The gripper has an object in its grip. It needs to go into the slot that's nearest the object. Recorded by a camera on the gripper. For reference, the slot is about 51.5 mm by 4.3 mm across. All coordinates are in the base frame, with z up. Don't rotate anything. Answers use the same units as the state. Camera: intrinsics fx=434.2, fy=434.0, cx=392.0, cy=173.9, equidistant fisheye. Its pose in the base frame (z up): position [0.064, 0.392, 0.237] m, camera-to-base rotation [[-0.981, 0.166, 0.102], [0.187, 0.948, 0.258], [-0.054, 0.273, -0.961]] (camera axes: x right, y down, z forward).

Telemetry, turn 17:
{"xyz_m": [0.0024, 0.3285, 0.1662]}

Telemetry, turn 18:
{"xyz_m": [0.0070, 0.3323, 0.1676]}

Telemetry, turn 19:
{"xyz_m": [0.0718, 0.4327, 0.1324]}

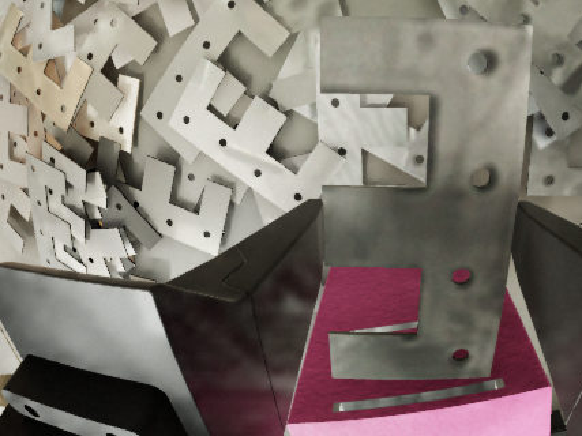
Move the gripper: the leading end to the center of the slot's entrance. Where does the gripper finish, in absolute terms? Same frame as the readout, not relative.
[0.0717, 0.4433, 0.1309]
